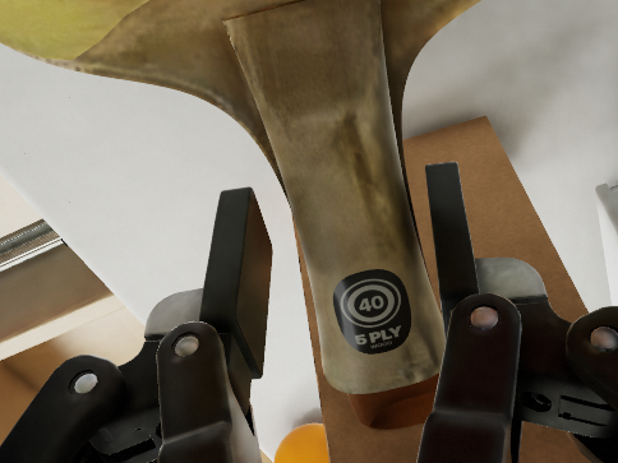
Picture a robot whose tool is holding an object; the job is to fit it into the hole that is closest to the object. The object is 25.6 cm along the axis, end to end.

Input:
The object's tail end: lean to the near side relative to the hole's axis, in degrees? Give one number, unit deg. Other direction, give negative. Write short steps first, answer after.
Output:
If it were straight, the object would be seen about 39° from end-on
It's seen about 41° from end-on
Its tail end leans 41 - 39 = 2° to the far side, so its leading end points to the near side
Final answer: -2
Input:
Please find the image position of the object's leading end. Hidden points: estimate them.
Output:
(386, 354)
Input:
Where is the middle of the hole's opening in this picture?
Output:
(411, 381)
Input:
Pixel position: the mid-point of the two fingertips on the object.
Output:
(344, 202)
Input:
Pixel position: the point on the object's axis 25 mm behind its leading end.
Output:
(372, 285)
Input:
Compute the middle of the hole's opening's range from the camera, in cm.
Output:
22.5 cm
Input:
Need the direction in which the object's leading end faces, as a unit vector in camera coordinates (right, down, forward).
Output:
[0.20, 0.77, 0.60]
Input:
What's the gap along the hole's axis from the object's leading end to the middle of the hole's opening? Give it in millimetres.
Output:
13.4 mm
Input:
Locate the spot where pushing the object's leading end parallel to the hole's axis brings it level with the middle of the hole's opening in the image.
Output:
(397, 384)
